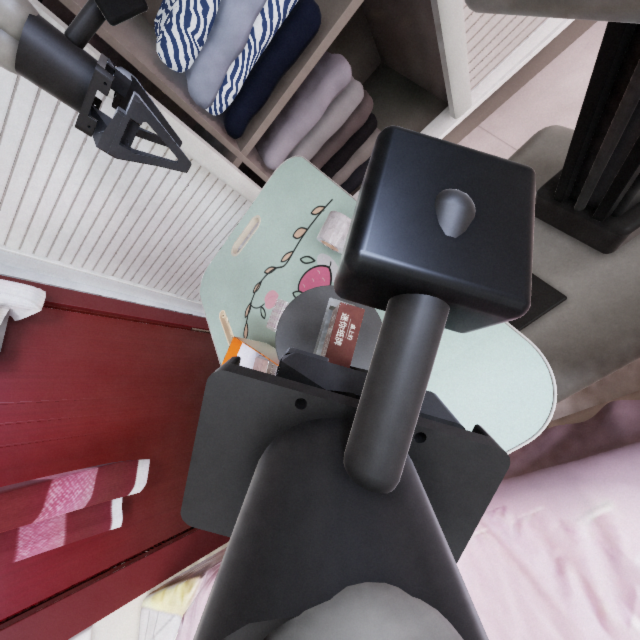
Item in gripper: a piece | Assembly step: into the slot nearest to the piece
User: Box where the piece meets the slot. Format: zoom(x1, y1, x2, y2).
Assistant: zoom(250, 260, 410, 420)
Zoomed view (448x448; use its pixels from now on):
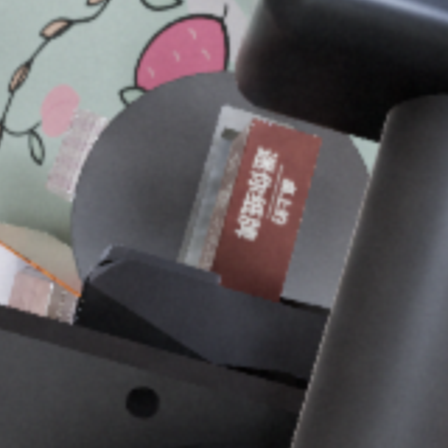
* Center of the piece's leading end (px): (235, 241)
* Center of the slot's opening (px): (228, 222)
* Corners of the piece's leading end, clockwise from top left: (232, 139), (289, 156), (238, 346), (179, 329)
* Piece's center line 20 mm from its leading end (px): (244, 241)
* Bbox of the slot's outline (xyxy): [172, 126, 282, 322]
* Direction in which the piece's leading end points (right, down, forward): [-0.07, 0.10, 0.99]
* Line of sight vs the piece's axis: 8 deg
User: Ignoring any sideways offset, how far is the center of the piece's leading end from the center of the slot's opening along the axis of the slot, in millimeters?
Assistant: Unclear from nearly end-on: about 6 to 31 mm. A look from the side would help.
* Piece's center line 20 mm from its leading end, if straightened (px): (246, 240)
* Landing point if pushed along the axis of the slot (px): (224, 242)
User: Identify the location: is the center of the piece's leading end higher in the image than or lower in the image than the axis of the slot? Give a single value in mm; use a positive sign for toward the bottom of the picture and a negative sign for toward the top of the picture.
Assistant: 6.8
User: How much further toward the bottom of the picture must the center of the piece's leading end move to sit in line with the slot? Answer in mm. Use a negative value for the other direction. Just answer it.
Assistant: -6.8
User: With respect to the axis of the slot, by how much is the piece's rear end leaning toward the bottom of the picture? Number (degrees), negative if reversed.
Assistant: 1
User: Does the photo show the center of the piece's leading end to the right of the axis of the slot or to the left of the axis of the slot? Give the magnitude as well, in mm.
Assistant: 1.4 mm left
